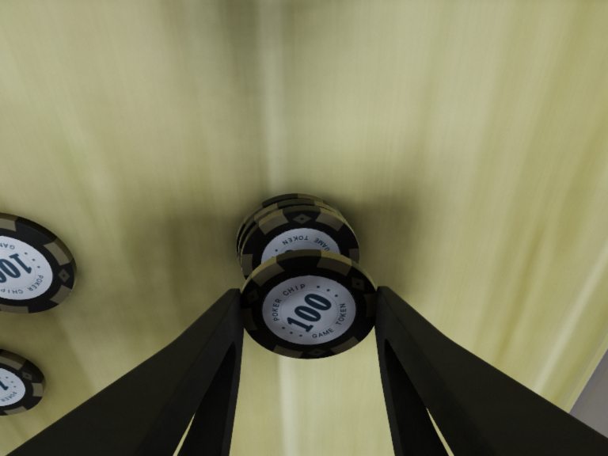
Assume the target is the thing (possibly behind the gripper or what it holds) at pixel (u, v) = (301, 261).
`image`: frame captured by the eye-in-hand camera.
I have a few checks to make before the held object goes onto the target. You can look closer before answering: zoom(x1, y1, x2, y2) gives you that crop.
zoom(180, 140, 420, 380)
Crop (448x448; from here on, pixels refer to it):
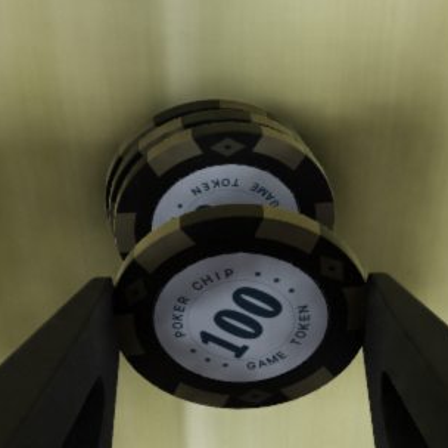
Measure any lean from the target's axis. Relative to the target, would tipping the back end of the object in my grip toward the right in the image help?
Yes
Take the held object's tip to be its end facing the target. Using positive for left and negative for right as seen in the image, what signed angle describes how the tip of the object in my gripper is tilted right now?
-6°
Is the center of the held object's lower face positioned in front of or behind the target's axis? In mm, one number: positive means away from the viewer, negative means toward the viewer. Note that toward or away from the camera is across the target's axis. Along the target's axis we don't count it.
0.3
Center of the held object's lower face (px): (240, 307)
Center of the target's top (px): (226, 227)
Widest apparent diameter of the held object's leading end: 255 px
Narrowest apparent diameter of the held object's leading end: 191 px
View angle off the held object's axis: 43 degrees
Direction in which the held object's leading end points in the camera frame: [-0.01, -0.53, 0.85]
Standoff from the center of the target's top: 20.3 mm
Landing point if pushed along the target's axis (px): (226, 228)
